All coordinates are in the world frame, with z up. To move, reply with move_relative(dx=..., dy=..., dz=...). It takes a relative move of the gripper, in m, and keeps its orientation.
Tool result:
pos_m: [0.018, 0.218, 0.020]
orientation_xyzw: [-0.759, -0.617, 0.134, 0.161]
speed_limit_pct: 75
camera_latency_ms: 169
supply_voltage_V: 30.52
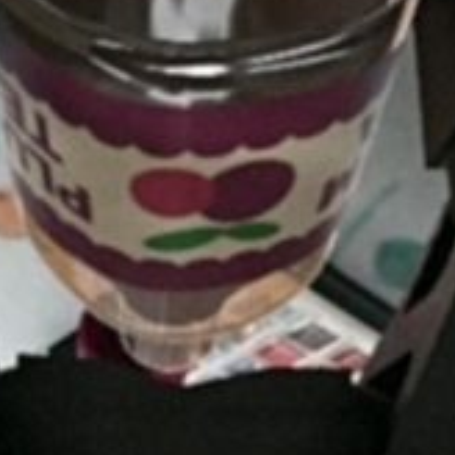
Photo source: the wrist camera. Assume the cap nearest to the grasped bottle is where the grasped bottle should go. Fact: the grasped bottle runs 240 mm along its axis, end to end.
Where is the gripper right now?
[0.018, 0.218, 0.020]

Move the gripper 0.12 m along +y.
move_relative(dx=0.000, dy=0.120, dz=0.000)
